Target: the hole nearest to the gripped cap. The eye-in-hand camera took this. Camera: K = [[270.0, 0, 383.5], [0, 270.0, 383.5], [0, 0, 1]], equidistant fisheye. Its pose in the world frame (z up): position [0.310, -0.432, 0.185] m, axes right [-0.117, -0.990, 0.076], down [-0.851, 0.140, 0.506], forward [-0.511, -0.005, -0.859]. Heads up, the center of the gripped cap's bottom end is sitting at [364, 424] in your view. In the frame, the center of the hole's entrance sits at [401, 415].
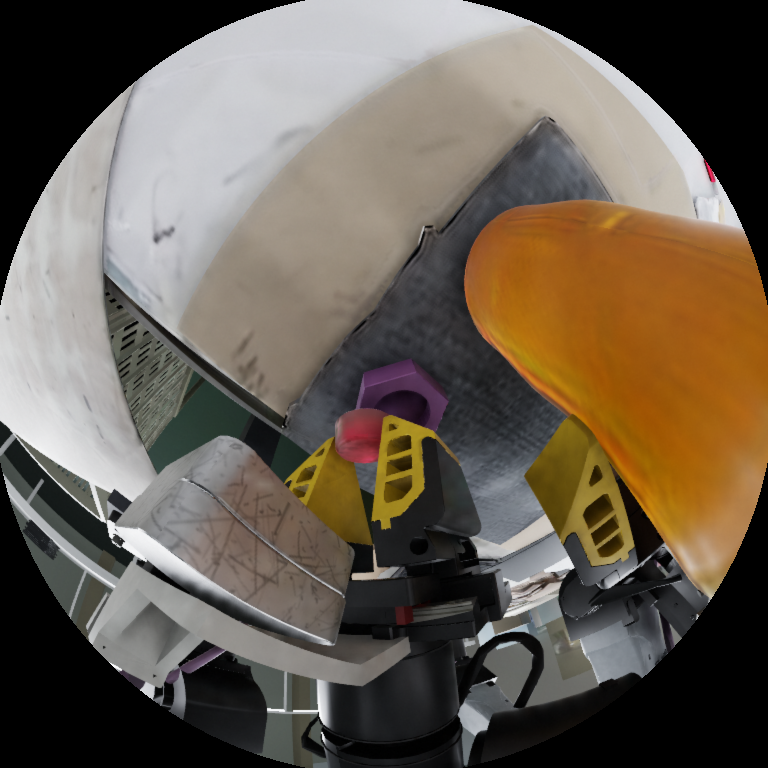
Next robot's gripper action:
Swing the gripped cap's tail end 20° closer to the camera, pivoting on its leading end. Move the gripped cap 21.2 mm right and 3.0 mm farther from the camera. Then slide it straight in.

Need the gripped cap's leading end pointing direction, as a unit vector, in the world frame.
[0.33, -0.03, -0.94]

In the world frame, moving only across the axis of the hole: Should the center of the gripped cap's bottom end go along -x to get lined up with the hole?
yes

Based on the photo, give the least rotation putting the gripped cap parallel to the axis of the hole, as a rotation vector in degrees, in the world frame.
[2, 19, 0]

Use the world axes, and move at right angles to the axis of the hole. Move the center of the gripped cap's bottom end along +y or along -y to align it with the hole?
-y
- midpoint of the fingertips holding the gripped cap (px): [365, 430]
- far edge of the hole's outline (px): [403, 437]
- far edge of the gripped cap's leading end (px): [368, 437]
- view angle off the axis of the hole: 38°
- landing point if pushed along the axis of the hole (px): [364, 415]
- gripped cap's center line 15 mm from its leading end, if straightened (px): [365, 442]
